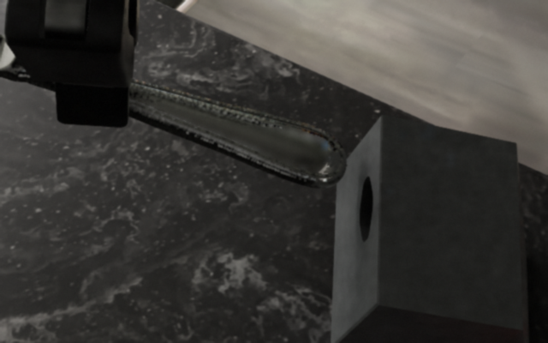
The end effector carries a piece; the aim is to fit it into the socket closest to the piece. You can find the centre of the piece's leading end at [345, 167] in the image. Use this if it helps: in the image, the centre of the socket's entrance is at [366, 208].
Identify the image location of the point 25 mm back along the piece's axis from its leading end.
[276, 145]
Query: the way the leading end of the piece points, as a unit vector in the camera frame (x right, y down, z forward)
[0.91, 0.29, 0.31]
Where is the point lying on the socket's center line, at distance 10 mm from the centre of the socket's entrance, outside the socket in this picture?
[337, 203]
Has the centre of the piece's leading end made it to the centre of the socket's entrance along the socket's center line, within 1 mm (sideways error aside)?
No
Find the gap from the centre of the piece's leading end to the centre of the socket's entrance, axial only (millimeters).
6
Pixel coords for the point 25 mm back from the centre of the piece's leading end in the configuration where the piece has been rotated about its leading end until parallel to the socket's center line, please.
[273, 152]
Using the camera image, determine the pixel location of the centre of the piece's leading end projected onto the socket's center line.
[347, 205]
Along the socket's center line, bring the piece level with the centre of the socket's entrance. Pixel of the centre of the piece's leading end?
[363, 171]
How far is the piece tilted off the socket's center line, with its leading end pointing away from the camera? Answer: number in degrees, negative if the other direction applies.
4
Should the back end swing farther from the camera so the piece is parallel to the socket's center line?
Yes
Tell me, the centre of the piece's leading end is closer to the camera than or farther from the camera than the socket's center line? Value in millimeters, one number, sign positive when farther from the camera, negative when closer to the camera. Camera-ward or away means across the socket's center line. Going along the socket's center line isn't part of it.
11
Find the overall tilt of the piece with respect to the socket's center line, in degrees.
7
